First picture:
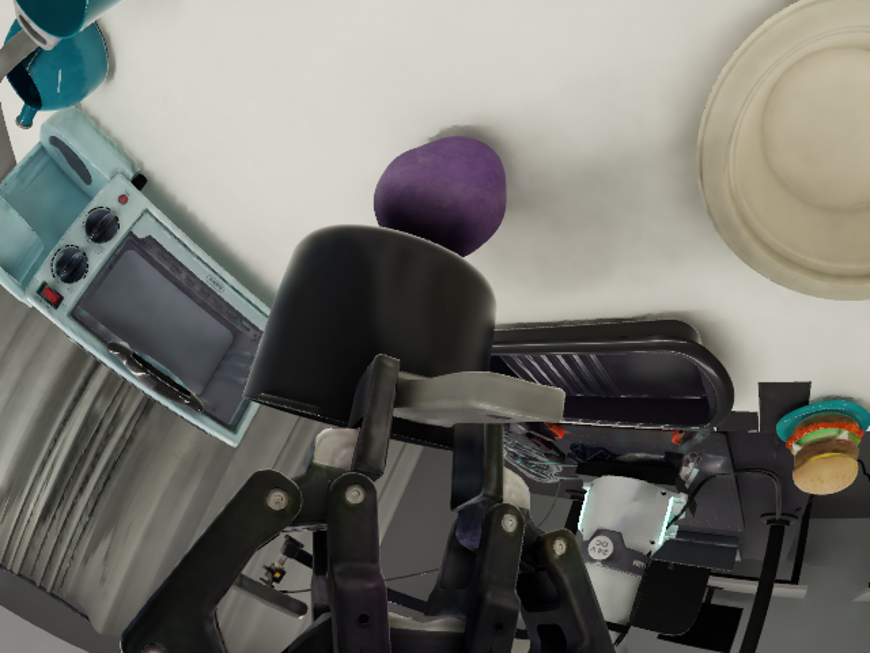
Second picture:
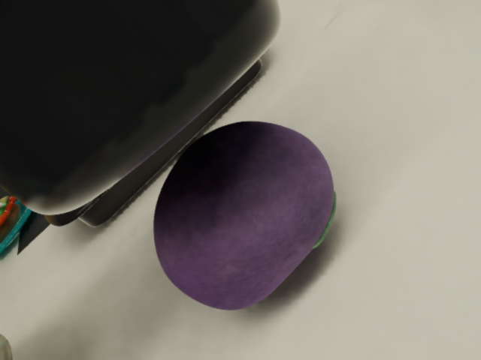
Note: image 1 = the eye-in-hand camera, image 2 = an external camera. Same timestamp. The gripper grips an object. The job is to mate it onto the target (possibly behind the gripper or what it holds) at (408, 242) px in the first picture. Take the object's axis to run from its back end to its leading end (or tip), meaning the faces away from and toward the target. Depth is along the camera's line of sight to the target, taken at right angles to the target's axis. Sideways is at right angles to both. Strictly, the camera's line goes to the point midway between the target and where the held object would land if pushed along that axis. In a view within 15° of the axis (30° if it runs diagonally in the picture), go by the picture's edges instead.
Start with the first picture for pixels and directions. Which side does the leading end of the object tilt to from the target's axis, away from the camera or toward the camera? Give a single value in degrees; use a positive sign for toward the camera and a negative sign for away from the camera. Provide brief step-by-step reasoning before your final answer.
If it were straight, the object would be seen about 60° from end-on
It's seen about 71° from end-on
Its back end leans 71 - 60 = 11° away from the camera, so its leading end points toward the camera
So: 11
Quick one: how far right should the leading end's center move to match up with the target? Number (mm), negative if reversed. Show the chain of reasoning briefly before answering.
Leading end at [397, 267], target at [408, 242]
Gap along the axis ≈ 14.1 mm
Pushed straight on, it lands at [409, 247]
Its miss has a component of 2.8 px right
Scale that way ≈ 1.9 px/mm
Offset = 2.8 / 1.9 = 1.5 mm
So: -1.5
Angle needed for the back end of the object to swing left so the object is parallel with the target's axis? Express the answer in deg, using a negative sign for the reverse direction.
13
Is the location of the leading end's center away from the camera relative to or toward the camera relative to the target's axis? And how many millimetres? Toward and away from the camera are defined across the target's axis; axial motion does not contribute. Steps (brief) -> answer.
The first picture: leading end at [397, 267], target at [408, 242]
The second picture: leading end at [175, 120], target at [197, 154]
Let g be the gap along the axis, d the offset away from the first picture's camera, and s the offset to the right in the first picture
s ≈ 1.5 mm
In the first picture it looks 14.0 mm out along the axis: 0.83 g + 0.56 d = 14.0
In the second picture it looks 2.8 mm across the axis (right is positive): 0.86 d - 0.52 s = 2.8
Solving: g = 14.1 mm, d = 4.2 mm
So: away, 4.2 mm
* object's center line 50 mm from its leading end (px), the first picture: [370, 360]
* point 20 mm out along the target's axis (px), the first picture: [392, 271]
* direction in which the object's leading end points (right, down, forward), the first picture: [0.24, -0.94, 0.23]
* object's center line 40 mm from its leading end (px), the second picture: [93, 25]
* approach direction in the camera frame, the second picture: [0.56, 0.62, 0.55]
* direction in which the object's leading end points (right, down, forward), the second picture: [0.62, 0.73, 0.29]
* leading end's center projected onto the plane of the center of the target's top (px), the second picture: [199, 146]
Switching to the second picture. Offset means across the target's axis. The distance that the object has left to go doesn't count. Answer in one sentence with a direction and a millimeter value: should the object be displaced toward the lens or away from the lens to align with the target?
It should be displaced 3.4 mm toward the lens.
